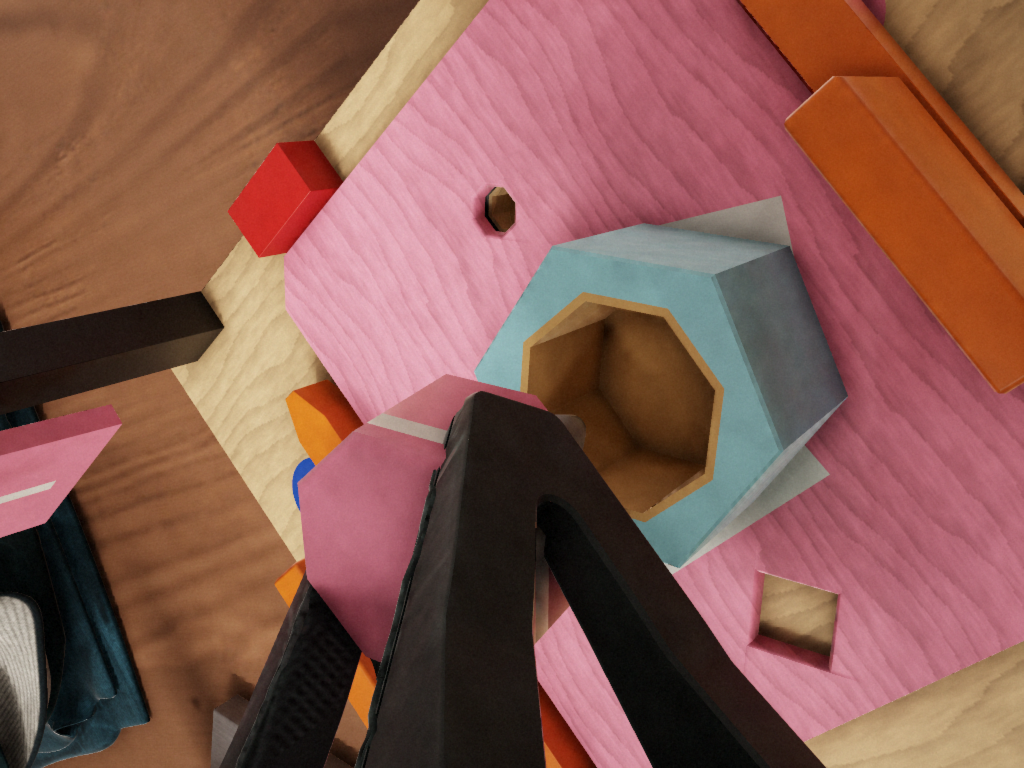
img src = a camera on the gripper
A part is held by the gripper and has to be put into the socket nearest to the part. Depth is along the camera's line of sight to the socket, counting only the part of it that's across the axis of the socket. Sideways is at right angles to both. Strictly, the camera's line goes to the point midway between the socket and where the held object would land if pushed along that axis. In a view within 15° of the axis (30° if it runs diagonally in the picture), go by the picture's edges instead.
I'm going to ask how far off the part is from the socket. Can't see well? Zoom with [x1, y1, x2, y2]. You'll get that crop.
[280, 170, 850, 740]
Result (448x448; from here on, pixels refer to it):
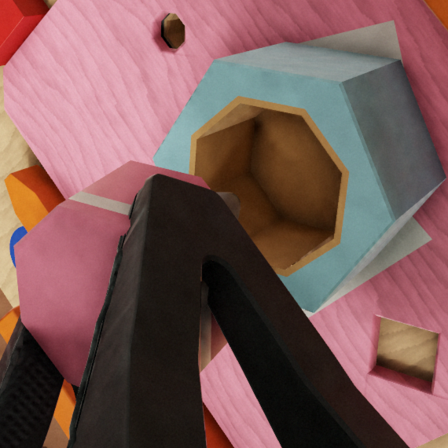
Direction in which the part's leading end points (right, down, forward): [0.51, -0.35, 0.78]
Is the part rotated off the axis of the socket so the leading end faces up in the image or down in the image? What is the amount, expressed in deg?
Up, 7°
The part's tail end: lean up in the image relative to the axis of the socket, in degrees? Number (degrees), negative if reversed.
-7
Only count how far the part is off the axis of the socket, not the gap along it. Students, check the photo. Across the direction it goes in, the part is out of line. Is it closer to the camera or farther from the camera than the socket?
Closer
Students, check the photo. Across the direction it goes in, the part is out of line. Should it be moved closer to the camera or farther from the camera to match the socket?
Farther
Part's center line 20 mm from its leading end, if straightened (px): (173, 233)
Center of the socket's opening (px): (262, 187)
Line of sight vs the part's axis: 37°
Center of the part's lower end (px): (231, 201)
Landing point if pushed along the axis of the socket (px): (267, 182)
